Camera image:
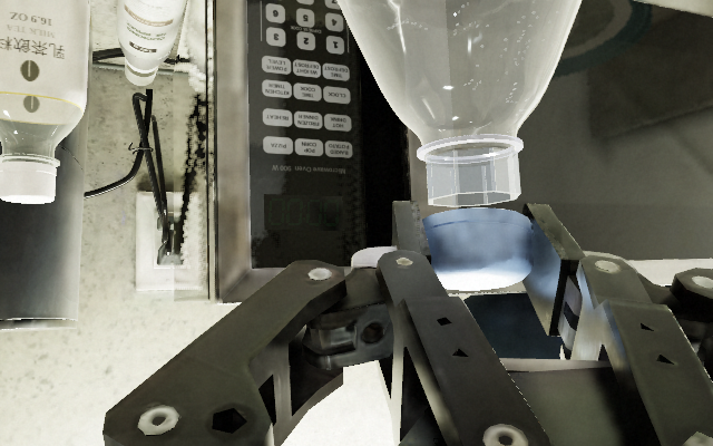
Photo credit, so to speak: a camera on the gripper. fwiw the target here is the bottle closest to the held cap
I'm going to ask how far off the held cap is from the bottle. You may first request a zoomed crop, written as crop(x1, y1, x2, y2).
crop(370, 160, 550, 340)
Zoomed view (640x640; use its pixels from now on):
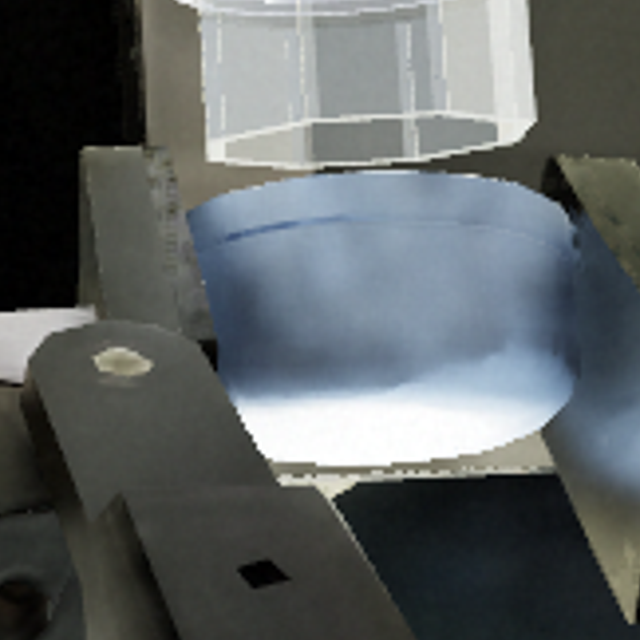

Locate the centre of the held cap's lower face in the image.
(359, 235)

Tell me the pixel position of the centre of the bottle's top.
(365, 143)

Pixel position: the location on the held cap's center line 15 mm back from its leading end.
(368, 417)

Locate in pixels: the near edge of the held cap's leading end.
(355, 165)

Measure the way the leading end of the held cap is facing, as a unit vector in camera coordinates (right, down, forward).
[0.02, -0.95, 0.32]

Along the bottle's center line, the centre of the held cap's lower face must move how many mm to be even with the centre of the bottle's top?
7.5 mm

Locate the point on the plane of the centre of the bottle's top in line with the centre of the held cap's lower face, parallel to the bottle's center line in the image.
(354, 144)

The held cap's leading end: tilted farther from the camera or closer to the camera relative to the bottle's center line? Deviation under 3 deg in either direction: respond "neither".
Farther

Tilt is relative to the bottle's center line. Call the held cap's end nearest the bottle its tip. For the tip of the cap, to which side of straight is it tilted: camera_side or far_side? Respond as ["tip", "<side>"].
["tip", "far_side"]

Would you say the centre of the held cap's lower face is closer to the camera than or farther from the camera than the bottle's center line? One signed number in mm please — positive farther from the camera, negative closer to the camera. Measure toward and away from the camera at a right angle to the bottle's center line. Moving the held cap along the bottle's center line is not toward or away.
+0.2
